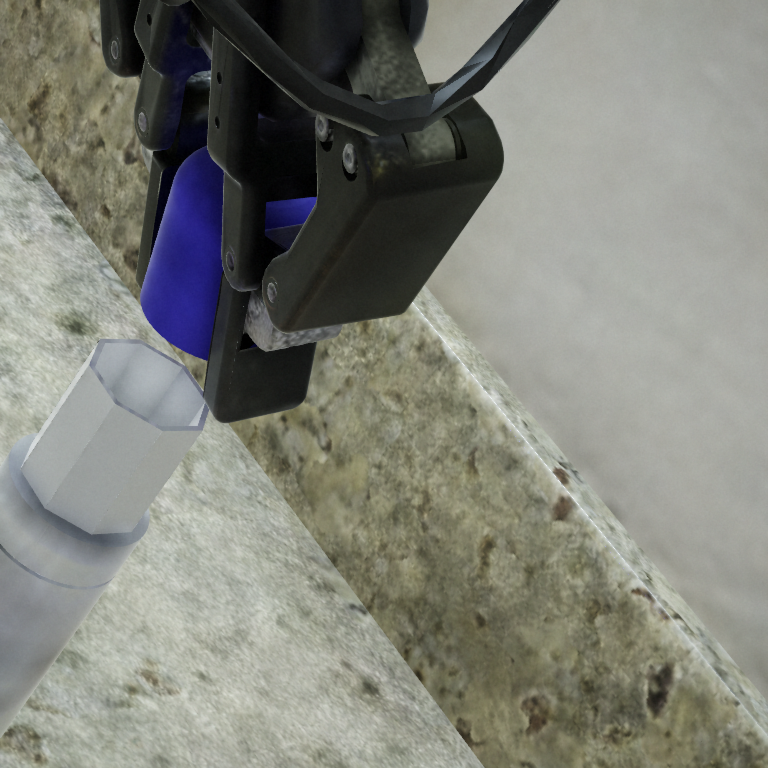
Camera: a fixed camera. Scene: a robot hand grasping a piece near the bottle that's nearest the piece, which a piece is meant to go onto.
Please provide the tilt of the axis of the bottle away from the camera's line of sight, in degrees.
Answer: 59°
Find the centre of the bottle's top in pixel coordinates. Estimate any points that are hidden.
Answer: [151, 384]
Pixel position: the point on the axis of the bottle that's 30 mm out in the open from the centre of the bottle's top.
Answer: [219, 282]
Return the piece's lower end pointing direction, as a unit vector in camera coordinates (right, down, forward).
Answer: [-0.28, 0.76, 0.59]
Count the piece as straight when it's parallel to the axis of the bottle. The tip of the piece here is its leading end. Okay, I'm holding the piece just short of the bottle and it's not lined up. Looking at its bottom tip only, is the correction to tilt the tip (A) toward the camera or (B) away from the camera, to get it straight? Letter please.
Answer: A
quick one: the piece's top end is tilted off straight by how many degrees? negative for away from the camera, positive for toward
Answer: +8°
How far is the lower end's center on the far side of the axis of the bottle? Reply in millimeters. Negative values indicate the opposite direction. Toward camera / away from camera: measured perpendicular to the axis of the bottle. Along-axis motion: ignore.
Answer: 6
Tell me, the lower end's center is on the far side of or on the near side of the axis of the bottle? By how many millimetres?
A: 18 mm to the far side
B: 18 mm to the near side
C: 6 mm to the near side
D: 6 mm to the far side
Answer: D
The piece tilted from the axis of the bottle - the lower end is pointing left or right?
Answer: Right
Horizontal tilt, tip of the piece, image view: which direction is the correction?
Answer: Left
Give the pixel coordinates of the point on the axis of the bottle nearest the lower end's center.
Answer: [199, 312]
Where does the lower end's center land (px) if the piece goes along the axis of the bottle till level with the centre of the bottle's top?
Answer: [174, 383]
